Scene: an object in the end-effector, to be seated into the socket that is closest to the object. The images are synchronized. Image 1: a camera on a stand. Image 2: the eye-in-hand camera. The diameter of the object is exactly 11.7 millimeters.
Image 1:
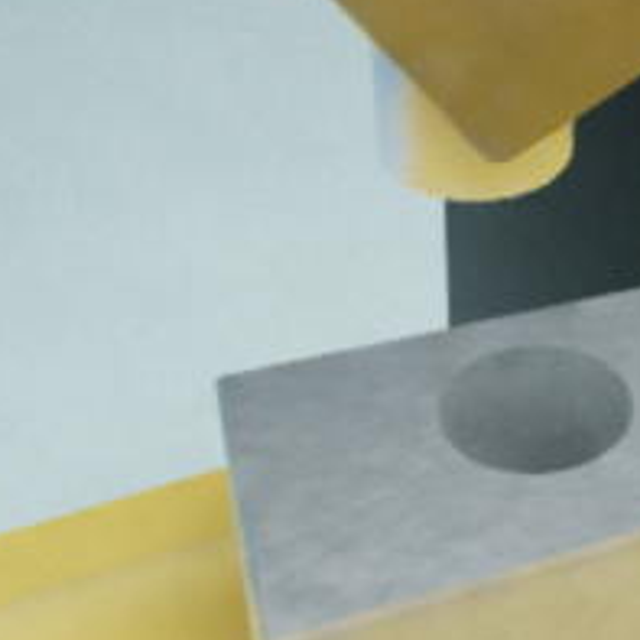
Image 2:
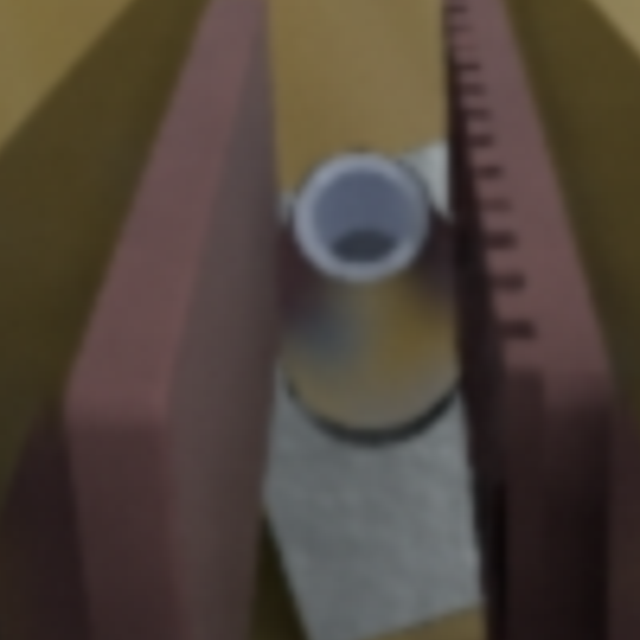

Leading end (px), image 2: (372, 339)
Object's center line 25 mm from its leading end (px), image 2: (361, 216)
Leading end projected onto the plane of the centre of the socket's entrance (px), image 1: (480, 414)

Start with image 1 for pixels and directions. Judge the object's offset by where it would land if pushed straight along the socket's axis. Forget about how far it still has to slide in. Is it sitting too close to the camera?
Yes

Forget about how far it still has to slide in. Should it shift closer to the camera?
No

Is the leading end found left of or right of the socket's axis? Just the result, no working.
Left
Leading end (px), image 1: (476, 153)
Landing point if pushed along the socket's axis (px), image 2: (383, 407)
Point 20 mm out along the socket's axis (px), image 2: (360, 282)
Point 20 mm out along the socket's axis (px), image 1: (539, 154)
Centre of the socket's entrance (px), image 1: (536, 405)
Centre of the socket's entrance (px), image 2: (373, 356)
